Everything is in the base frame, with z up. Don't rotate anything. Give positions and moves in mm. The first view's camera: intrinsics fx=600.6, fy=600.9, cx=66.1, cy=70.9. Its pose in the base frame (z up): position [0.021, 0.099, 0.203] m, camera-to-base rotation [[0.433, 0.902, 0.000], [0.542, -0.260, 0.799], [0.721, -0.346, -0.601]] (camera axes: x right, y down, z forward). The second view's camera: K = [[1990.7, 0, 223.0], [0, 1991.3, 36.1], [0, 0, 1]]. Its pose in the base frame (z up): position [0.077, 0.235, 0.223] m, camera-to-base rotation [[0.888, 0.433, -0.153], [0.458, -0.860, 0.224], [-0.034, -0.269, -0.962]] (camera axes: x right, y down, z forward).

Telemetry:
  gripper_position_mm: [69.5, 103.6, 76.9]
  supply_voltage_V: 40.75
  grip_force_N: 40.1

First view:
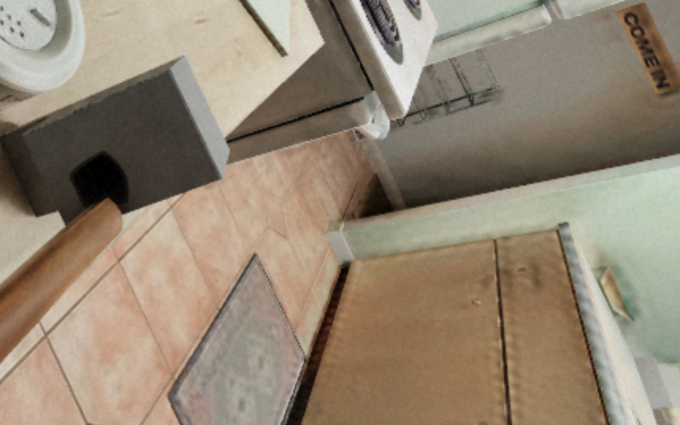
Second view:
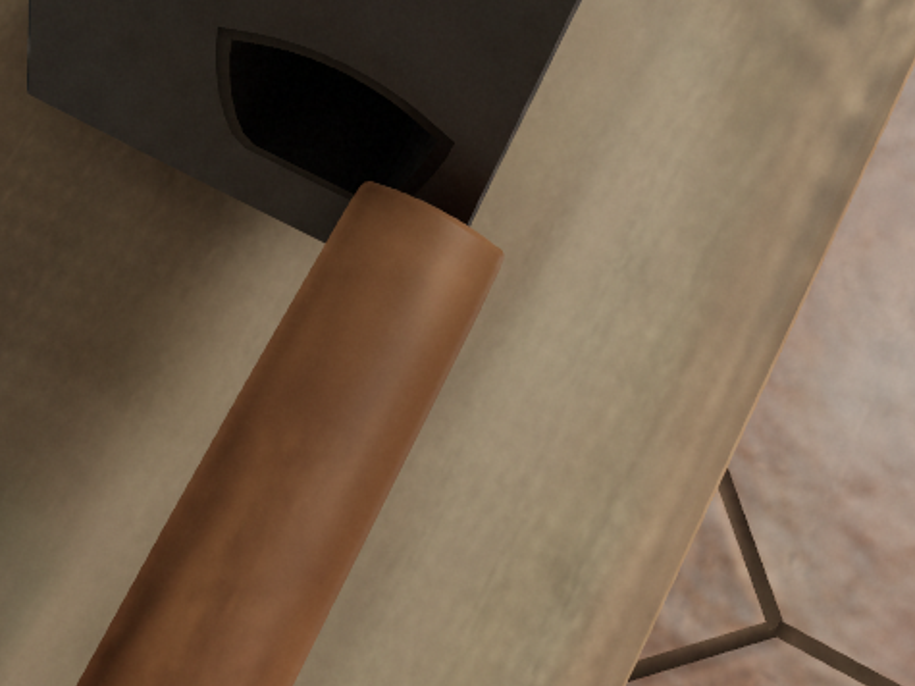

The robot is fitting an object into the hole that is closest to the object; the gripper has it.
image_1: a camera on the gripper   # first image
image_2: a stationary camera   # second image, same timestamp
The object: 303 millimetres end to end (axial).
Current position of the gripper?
[69.5, 103.6, 76.9]

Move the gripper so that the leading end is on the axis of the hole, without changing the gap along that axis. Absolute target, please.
[58.2, 104.2, 79.1]
